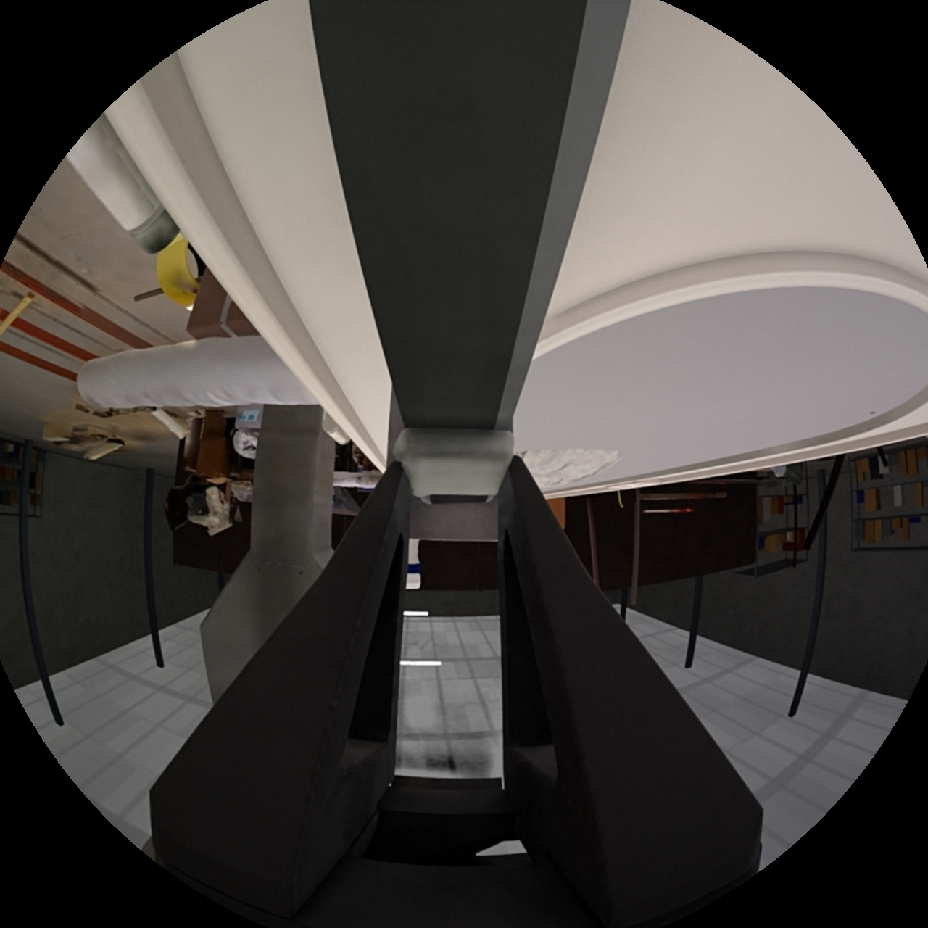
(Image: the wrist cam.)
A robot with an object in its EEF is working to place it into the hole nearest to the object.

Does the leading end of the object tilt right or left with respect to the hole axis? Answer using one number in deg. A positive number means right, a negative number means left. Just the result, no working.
-1

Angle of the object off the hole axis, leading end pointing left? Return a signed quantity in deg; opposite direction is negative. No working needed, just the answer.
1

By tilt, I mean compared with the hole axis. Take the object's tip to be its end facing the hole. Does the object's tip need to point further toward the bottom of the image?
No

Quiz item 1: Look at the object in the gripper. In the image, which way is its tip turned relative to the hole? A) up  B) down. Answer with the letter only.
B

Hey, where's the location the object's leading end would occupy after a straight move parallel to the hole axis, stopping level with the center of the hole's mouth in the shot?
(457, 491)

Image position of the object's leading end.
(455, 486)

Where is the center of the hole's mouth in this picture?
(457, 491)

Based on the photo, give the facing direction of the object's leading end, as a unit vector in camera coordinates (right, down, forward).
[-0.03, 0.34, 0.94]

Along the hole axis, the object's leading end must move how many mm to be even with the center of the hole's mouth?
Hard to tell when looking along the axis: about 19 to 31 mm. A side view would help.

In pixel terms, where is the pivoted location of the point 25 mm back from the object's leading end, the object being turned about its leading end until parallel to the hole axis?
(453, 475)

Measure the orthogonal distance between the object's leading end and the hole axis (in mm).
0.3
